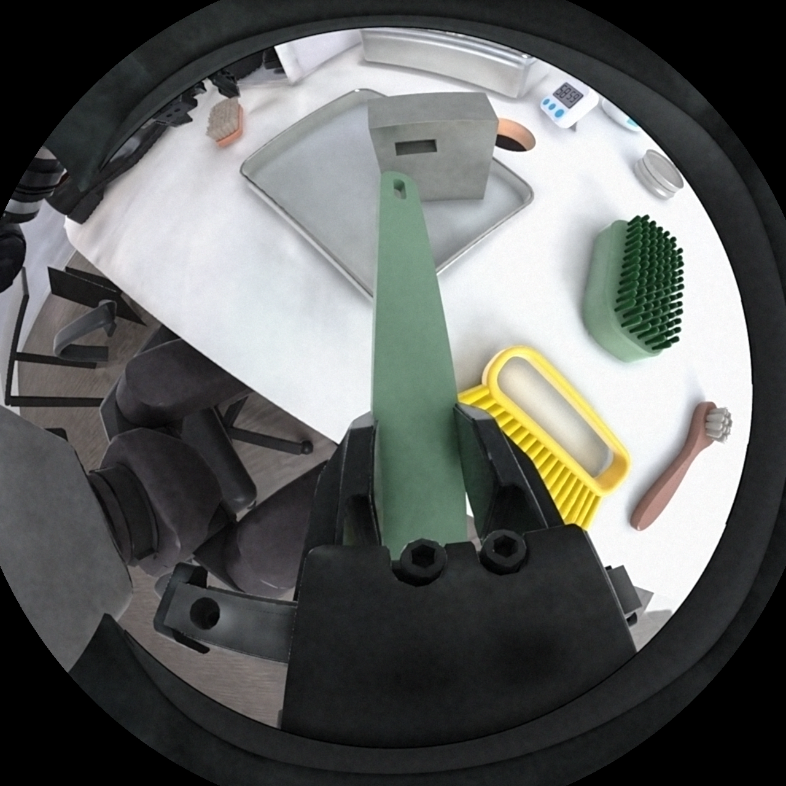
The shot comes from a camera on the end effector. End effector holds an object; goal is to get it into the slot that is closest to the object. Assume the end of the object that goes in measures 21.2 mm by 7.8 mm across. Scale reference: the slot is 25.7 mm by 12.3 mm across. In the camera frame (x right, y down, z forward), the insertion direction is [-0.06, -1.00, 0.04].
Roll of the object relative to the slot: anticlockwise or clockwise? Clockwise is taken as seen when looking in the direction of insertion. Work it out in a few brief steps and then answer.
Across its leading end, its midline runs from (387, 175) to (404, 178)
Matched to the slot, that would run from (386, 178) to (404, 175)
So it's rolled about 26° clockwise
Final answer: clockwise
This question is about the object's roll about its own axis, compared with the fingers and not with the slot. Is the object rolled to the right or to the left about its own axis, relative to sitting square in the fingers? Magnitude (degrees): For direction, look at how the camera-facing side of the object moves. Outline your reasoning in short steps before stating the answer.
Across its leading end, its midline runs from (387, 175) to (404, 178)
Square in the fingers, that would run from (386, 177) to (404, 176)
So it's rolled about 19° to the right
Final answer: right, 19°
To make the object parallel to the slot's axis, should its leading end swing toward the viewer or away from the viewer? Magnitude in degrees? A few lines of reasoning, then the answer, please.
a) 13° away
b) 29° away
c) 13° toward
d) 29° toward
If it were straight, the object would be seen about 46° from end-on
It's seen about 33° from end-on
Its rear end leans 46 - 33 = 13° toward the viewer, so its leading end points away from the viewer
Final answer: c
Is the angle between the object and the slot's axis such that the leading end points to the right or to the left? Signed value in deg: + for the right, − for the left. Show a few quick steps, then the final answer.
Leading end at (395, 177)
50 mm back along its center line: (401, 231)
If it were straight, that would be at (401, 245)
The difference has a component of 1.6 px to the right
At about 2.02 px/mm, that's 1.6 / 2.02 = 0.8 mm
Its rear end leans asin(0.8 / 50) = 1° that way, so its leading end points to the left
Final answer: -1
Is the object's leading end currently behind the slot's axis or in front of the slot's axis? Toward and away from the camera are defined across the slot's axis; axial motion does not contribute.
behind
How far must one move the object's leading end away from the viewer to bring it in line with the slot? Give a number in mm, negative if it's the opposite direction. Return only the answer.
-4.3
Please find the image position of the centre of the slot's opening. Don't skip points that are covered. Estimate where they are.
(416, 147)
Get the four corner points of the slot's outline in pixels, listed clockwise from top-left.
(393, 142), (436, 138), (437, 152), (396, 155)
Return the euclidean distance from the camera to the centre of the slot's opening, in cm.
20.1 cm
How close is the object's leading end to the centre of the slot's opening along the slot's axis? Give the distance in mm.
21.9 mm
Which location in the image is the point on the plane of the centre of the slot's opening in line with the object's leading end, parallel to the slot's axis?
(393, 154)
